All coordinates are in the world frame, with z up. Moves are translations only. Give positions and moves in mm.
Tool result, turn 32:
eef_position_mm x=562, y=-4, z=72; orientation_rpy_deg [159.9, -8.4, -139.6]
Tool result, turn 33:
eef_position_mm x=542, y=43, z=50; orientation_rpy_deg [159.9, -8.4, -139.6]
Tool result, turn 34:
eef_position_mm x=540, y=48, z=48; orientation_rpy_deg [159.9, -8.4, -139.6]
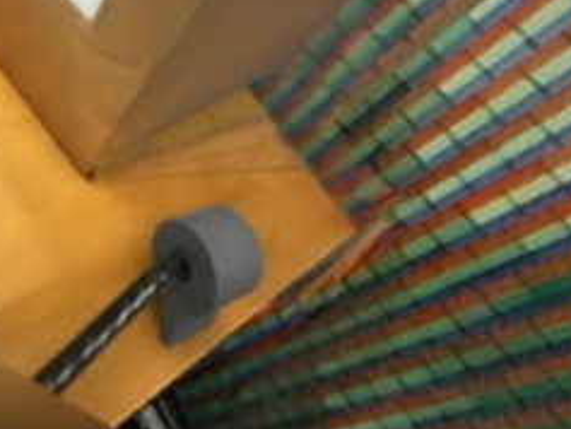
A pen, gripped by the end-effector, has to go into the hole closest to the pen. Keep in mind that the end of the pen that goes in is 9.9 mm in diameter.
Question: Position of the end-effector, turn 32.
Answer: x=562, y=-4, z=72
